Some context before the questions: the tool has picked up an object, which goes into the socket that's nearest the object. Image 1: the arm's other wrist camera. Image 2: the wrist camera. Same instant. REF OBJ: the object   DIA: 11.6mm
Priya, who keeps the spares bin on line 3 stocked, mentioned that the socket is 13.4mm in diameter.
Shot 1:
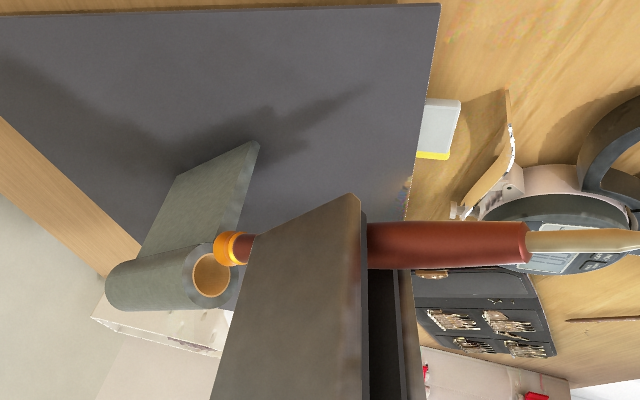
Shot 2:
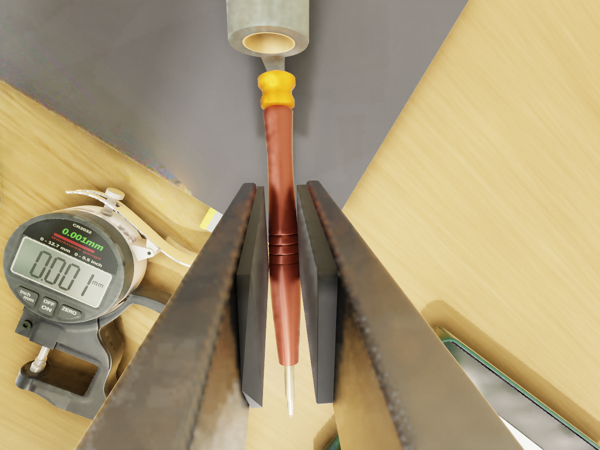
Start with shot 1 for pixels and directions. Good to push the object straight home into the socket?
Not yet. Swing the object's back end 6 degrees up in the image and 6 degrees farther from the camera, pivoting on its leading end. Move the object 8 mm down in the image and 3 mm closer to the camera. Then push it straight in.

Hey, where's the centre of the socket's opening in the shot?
(212, 274)

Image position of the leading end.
(227, 248)

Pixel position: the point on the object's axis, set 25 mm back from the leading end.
(273, 247)

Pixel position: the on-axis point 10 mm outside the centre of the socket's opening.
(230, 272)

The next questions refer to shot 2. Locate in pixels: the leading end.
(276, 77)

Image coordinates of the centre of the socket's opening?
(269, 43)

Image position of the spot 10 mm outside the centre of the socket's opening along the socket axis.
(269, 82)

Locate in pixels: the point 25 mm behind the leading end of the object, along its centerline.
(280, 159)

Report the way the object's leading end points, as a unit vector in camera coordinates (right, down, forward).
[-0.04, -1.00, -0.06]

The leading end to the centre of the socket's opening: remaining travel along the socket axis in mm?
6 mm

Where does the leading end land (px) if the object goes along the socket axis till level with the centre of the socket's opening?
(276, 54)

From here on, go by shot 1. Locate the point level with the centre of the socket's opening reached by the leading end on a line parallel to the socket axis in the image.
(216, 250)

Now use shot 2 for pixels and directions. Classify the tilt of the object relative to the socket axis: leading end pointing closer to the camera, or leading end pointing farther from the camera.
Farther

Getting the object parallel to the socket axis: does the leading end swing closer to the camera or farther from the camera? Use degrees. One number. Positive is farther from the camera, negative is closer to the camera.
-8
